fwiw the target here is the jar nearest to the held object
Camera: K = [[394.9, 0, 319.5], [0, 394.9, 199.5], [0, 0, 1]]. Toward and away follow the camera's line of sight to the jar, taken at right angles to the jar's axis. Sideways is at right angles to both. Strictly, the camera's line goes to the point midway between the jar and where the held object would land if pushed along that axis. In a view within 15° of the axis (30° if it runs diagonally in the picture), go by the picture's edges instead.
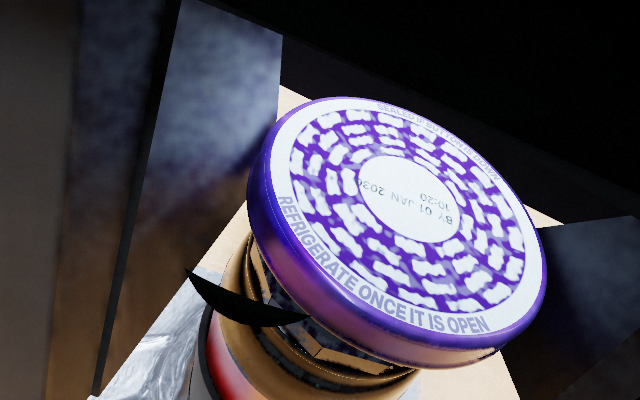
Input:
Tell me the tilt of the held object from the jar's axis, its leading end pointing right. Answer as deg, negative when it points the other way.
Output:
-1
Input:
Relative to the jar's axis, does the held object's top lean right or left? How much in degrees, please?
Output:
1° right
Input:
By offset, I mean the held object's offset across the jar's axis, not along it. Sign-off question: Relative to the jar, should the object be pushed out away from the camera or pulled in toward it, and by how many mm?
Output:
Out away from the camera, 3.5 mm
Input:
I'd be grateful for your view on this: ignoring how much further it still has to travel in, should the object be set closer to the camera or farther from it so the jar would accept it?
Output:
farther
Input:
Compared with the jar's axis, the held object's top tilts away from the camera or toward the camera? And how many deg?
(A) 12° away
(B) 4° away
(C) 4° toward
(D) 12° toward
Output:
B
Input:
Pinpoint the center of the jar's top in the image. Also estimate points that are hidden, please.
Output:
(367, 247)
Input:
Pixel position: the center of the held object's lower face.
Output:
(392, 218)
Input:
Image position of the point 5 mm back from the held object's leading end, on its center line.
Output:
(402, 204)
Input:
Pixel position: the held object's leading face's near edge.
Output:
(315, 324)
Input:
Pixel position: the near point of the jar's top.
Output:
(304, 333)
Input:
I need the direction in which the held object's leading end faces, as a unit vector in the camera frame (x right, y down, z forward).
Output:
[-0.34, 0.63, 0.70]
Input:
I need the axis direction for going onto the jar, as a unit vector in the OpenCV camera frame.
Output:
[-0.29, 0.60, 0.74]
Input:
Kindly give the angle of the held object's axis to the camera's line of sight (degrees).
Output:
49
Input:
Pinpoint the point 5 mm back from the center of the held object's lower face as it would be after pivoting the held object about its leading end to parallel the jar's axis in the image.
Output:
(402, 205)
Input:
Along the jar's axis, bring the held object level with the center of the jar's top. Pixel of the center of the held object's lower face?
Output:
(363, 257)
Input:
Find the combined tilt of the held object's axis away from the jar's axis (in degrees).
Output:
4
